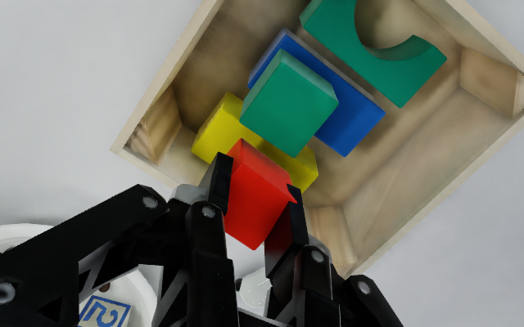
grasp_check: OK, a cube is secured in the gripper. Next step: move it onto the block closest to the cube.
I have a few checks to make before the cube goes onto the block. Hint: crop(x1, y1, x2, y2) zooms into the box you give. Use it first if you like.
crop(130, 50, 380, 300)
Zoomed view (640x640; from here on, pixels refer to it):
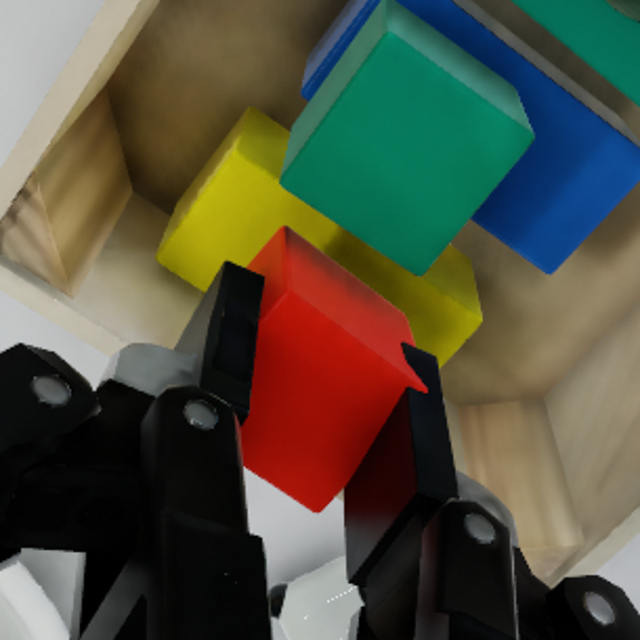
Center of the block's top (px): (320, 291)
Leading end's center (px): (297, 324)
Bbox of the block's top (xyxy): [151, 147, 485, 419]
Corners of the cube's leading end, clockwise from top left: (283, 220), (408, 314), (310, 420), (185, 335)
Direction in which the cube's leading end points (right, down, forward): [-0.07, -0.40, 0.91]
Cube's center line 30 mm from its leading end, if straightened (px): (286, 414)
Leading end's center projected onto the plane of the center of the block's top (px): (302, 282)
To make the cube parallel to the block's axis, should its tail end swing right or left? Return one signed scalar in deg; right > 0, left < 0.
-5
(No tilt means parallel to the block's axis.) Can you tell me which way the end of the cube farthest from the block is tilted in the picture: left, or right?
Right
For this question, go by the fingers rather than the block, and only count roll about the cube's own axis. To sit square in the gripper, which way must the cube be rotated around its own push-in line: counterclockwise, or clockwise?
It must be rotated counterclockwise, by 12 degrees.
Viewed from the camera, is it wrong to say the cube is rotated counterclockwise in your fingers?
Yes
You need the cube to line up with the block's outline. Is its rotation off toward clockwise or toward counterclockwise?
It's off toward clockwise.
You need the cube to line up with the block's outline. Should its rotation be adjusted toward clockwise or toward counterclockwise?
It should be adjusted toward counterclockwise.
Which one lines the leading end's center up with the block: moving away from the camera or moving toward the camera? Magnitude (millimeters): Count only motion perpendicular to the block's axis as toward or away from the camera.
Away, 2 mm
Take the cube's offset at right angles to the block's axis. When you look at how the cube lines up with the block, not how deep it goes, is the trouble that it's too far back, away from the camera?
No
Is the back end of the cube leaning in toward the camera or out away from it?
toward
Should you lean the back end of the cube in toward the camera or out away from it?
away
